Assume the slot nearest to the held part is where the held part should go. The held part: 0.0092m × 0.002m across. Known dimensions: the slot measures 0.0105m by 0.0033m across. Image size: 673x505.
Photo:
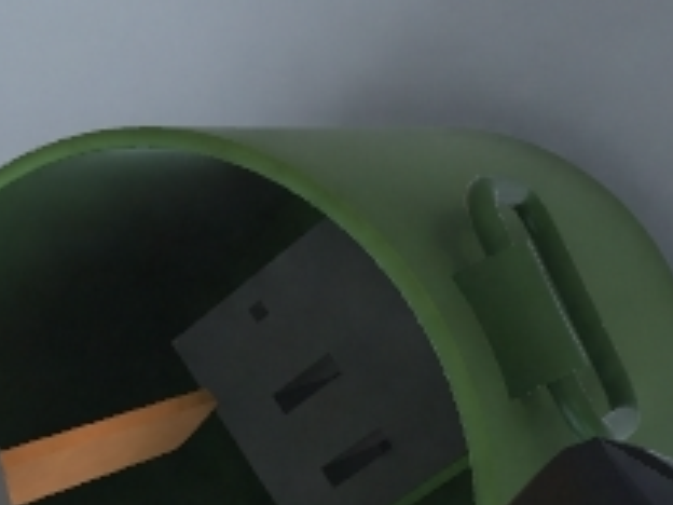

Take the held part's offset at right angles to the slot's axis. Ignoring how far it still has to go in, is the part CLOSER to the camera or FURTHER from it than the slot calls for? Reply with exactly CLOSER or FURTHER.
FURTHER

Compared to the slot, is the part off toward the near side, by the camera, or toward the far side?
Toward the far side, 4 mm.

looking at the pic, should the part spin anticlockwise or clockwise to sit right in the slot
clockwise

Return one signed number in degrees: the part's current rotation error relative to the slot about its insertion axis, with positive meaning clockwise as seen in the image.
-10
